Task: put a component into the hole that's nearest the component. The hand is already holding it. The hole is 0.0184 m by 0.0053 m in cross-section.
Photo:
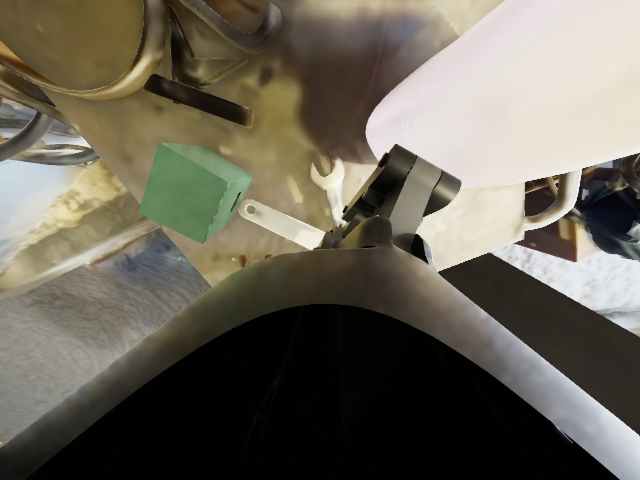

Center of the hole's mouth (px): [235, 202]
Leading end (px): [238, 203]
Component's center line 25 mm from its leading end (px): [269, 218]
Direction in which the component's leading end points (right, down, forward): [-0.88, -0.41, -0.23]
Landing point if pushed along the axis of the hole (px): [236, 203]

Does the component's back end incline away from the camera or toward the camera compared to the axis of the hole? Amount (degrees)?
1 degree toward

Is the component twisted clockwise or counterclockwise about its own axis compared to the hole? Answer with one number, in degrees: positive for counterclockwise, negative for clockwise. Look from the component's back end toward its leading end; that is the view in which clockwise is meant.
-14

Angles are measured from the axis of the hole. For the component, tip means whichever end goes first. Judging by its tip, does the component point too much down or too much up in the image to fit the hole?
down

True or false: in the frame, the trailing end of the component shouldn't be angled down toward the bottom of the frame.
False

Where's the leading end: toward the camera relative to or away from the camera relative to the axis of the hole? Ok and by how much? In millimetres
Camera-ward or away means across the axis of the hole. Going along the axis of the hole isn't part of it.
Can't tell exactly from this view: somewhere between 6.0 mm toward and 8.0 mm away. A closer look or another angle would help.
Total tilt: 4 degrees
